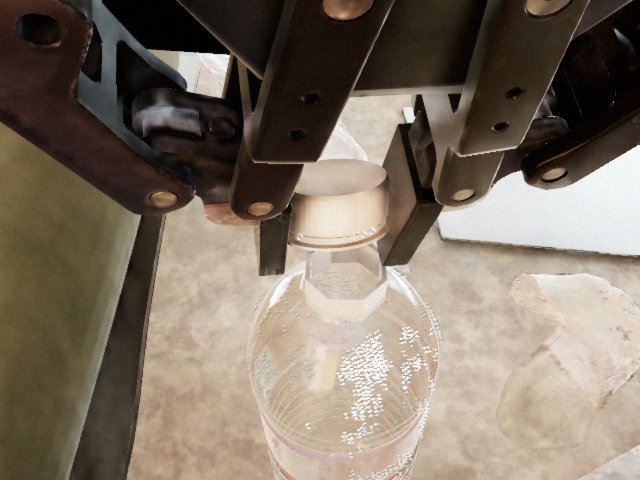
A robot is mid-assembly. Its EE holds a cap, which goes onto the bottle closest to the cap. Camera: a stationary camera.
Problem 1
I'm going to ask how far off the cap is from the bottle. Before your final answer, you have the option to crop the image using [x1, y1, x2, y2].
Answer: [270, 130, 480, 340]
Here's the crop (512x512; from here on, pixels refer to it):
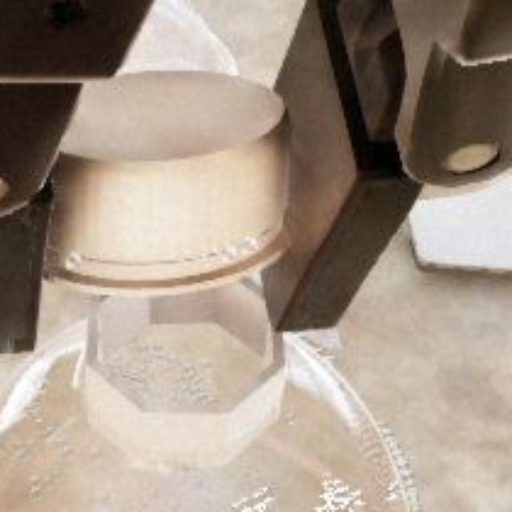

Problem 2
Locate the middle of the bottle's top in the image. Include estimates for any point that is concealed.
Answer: [185, 331]

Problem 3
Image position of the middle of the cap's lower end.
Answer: [155, 234]

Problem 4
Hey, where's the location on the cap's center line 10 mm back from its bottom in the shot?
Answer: [150, 148]

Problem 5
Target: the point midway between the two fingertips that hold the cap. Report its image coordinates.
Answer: [141, 259]

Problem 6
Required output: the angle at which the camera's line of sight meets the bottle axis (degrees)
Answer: 38

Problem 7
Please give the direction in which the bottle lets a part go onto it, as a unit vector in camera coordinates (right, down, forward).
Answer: [0.01, 0.64, 0.77]

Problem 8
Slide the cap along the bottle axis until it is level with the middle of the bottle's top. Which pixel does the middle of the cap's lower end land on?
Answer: [153, 339]

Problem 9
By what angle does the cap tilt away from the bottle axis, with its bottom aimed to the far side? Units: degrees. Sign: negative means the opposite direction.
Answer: -23

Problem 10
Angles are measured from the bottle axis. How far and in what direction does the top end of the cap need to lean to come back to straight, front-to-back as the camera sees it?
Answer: 23° toward the camera

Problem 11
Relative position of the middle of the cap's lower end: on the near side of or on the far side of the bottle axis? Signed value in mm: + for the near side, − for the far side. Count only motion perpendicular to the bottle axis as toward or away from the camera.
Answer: +1

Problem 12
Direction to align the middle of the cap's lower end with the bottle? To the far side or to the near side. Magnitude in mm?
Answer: 1 mm to the far side

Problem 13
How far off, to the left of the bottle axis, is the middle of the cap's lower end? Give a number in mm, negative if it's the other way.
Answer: +4
